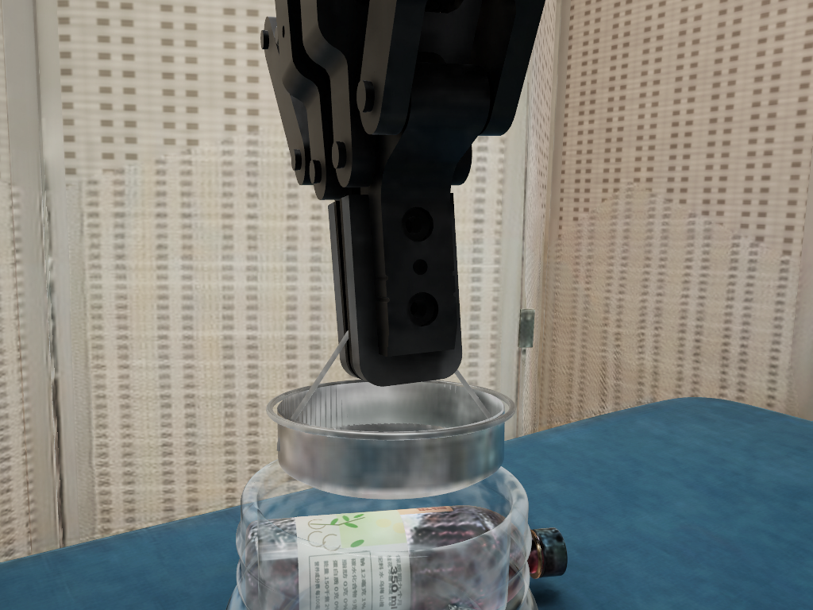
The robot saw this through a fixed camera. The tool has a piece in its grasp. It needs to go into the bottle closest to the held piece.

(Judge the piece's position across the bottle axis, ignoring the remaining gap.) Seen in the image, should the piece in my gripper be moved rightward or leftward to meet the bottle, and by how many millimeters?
Leftward, 1 mm
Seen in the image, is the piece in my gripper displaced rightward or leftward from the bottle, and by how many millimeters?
Rightward, 1 mm
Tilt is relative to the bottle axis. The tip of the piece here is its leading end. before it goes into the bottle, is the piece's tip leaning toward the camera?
yes
